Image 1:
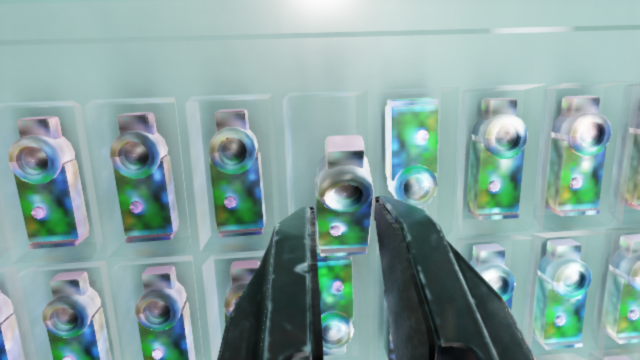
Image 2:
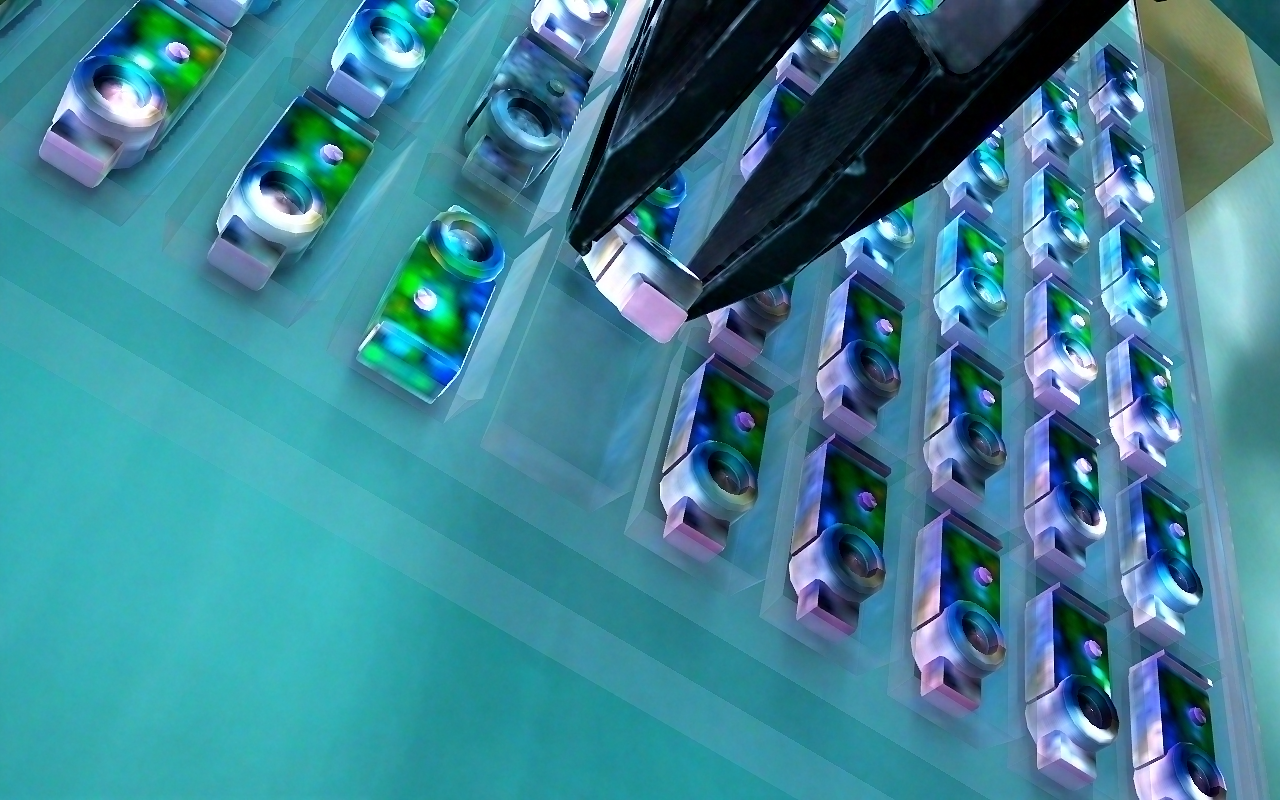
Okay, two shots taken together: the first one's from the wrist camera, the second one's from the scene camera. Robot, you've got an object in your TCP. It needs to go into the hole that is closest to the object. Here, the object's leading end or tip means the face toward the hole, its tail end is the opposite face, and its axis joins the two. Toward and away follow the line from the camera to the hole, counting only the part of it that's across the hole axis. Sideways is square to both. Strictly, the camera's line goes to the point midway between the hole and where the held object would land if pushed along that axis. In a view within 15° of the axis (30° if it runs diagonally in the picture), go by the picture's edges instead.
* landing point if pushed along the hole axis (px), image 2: (584, 342)
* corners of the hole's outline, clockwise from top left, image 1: (282, 92), (367, 89), (368, 241), (290, 246)
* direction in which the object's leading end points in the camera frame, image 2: [-0.61, 0.78, 0.16]
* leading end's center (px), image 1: (342, 187)
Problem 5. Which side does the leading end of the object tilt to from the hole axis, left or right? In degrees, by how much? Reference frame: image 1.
right, 2.0°
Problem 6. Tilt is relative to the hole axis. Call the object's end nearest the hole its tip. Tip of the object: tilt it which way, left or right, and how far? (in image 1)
2.0° to the left
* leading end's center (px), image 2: (623, 299)
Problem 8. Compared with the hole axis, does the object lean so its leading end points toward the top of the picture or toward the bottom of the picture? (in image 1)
up
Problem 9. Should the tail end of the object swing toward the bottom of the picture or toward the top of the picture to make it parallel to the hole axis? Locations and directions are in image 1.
up
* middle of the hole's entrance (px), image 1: (327, 170)
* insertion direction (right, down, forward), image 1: [-0.09, -0.23, 0.97]
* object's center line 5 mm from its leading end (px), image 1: (344, 203)
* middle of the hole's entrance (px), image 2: (595, 360)
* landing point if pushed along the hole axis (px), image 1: (336, 177)
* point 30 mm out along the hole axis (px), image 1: (343, 203)
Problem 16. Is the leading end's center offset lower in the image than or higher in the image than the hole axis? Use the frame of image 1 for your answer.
lower
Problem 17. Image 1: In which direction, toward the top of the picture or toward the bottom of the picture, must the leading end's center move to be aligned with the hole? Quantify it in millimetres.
up, 1.9 mm
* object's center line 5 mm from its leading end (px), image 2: (646, 271)
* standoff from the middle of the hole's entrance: 10.4 mm
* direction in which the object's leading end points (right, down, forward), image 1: [-0.04, -0.70, 0.71]
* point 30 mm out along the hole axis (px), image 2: (718, 231)
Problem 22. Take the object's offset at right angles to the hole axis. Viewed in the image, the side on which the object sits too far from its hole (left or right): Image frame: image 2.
Left
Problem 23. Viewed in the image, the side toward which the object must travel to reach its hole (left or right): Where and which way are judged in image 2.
Right
